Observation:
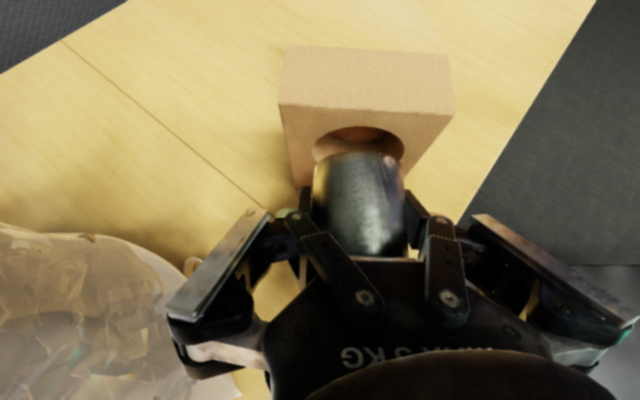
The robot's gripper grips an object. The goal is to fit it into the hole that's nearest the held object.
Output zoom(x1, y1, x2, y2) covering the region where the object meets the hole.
zoom(280, 80, 490, 290)
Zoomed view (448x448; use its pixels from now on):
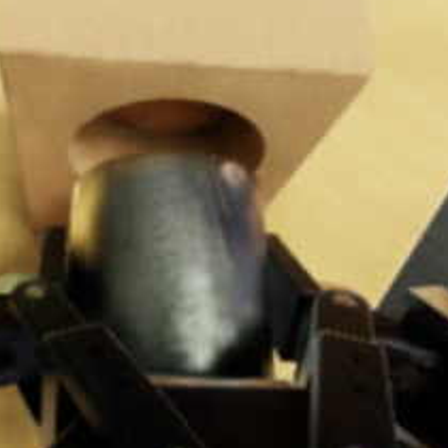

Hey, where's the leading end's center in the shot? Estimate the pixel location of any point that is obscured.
[165, 187]

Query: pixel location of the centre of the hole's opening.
[164, 159]

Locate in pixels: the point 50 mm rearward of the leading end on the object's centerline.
[163, 350]

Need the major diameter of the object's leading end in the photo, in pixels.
183 px

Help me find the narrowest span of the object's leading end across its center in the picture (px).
68 px

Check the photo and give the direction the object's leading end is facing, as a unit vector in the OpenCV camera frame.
[0.05, -0.97, 0.24]

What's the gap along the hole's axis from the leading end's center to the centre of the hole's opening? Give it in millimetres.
8.1 mm

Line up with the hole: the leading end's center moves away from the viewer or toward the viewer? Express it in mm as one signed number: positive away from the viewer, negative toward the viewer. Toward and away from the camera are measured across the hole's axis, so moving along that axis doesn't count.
-3.1

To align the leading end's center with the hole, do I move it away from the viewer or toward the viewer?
Toward

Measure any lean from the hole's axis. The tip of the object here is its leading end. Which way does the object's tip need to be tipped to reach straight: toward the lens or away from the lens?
Away from the lens, by 6°.

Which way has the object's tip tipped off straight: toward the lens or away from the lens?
Toward the lens, by 6°.
